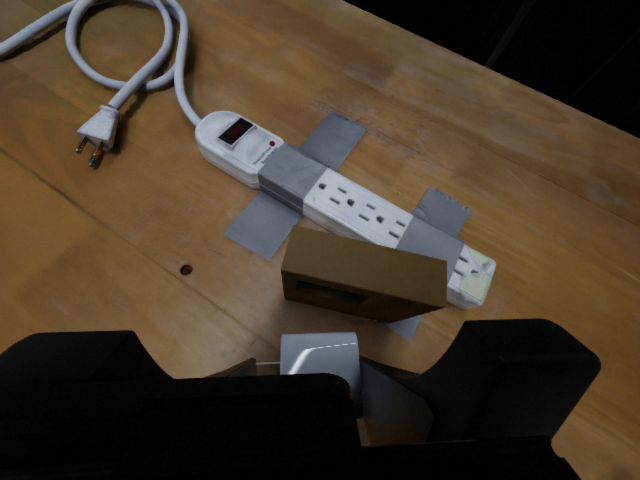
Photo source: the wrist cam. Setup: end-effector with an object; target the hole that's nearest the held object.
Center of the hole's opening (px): (329,293)
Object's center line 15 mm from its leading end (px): (319,361)
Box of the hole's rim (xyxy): [295, 279, 370, 305]
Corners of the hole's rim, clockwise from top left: (296,279), (370,296), (358,305), (295,290)
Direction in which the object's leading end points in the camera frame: [-0.04, -0.92, 0.40]
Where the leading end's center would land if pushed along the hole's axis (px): (325,294)

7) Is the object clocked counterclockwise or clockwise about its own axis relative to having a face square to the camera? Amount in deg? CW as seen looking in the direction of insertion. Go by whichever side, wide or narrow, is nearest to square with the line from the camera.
Clockwise, 3°

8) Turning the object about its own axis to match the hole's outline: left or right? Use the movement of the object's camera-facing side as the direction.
Right

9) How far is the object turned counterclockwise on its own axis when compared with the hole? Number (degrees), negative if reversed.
+3

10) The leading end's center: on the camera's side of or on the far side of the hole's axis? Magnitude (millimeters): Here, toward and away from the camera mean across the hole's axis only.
Unclear from this view: somewhere between 3.0 mm to the far side and 15.0 mm to the far side. A closer look or another angle would help.

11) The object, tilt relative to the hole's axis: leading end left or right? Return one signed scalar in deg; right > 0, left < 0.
-14

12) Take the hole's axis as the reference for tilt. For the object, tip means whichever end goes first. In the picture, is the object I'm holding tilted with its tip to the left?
Yes

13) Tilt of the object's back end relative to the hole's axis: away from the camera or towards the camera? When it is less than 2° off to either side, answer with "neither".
neither
